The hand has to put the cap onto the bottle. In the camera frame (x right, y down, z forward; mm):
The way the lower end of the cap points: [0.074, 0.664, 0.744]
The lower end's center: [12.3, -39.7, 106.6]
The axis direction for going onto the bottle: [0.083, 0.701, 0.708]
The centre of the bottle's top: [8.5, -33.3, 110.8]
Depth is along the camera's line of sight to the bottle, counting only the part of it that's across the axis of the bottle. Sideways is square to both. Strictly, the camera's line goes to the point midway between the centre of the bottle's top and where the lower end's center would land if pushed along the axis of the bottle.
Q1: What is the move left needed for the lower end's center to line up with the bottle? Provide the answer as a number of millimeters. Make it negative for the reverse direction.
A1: 4.3

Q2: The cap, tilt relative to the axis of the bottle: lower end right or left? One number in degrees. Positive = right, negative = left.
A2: -1

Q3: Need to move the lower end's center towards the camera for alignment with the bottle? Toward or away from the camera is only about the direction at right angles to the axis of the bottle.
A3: Yes

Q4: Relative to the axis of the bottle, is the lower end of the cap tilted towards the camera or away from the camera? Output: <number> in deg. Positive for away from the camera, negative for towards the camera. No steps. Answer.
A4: 3
